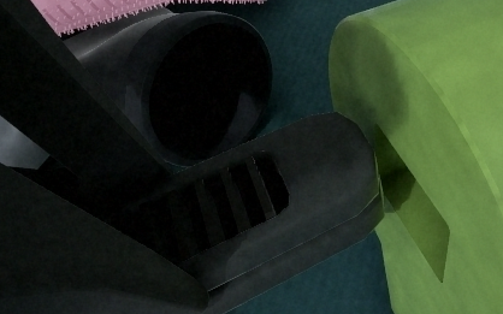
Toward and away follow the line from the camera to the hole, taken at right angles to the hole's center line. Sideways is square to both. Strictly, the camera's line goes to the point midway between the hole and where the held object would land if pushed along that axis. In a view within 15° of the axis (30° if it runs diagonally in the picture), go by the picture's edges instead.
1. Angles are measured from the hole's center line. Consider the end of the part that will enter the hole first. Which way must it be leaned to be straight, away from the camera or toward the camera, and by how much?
Away from the camera, 6°

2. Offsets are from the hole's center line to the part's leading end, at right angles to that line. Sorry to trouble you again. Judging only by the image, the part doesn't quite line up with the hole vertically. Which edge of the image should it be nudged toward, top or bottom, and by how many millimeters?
Bottom, 10.1 mm
